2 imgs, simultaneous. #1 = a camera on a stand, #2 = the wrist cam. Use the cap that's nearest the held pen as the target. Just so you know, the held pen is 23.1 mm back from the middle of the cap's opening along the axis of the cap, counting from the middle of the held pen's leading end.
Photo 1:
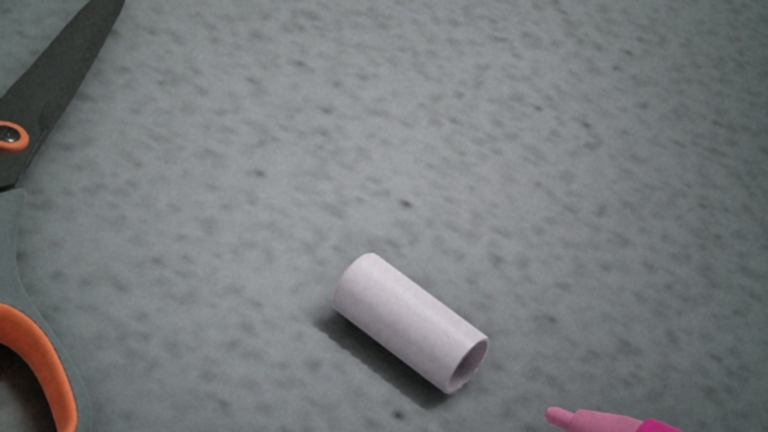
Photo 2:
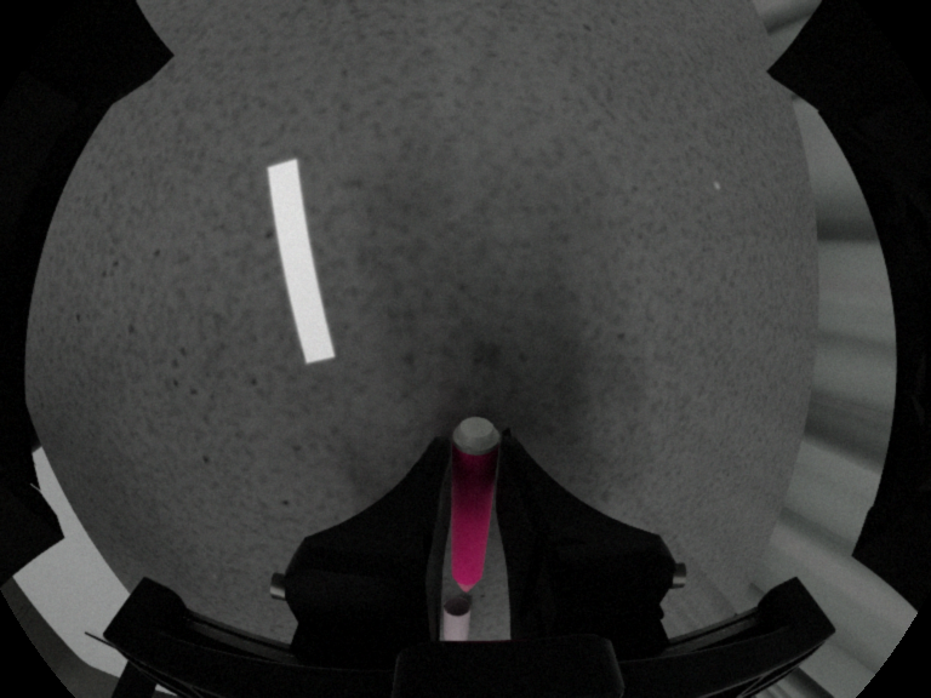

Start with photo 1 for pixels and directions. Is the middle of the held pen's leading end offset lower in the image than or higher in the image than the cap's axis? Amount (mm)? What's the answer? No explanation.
2.4 mm higher
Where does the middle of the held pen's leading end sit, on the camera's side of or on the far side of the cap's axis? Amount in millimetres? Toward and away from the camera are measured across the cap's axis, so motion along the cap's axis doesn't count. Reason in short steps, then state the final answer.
Photo 1: leading end at [547, 412], cap at [467, 366]
Photo 2: leading end at [465, 590], cap at [457, 606]
Let g be the gap along the axis, d the offset away from photo 1's camera, and s the offset downward in photo 1
s ≈ -2.4 mm
In photo 1 it looks 20.5 mm out along the axis: 0.96 g + 0.28 d = 20.5
In photo 2 it looks 4.3 mm across the axis (right is positive): -0.88 d + 0.48 s = 4.3
Solving: g = 23.2 mm, d = -6.2 mm
So: 6.2 mm to the camera's side
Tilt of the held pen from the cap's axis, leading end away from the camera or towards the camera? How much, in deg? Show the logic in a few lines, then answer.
If it were straight, the held pen would be seen about 76° from end-on
It's seen about 70° from end-on
Its tail end leans 76 - 70 = 6° towards the camera, so its leading end points away from the camera
So: 6 degrees away
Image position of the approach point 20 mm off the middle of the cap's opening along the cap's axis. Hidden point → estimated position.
[535, 417]
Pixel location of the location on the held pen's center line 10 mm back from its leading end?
[586, 429]
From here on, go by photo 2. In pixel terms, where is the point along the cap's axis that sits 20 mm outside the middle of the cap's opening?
[458, 586]
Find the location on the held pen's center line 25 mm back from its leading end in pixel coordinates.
[467, 570]
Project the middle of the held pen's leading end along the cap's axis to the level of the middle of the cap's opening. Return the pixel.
[464, 613]
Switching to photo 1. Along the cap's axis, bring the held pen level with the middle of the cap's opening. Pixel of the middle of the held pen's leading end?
[467, 353]
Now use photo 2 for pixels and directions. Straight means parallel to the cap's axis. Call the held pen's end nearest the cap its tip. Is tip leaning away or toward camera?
away
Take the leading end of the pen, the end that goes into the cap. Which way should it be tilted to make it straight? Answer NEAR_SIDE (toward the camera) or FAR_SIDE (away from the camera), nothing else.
NEAR_SIDE
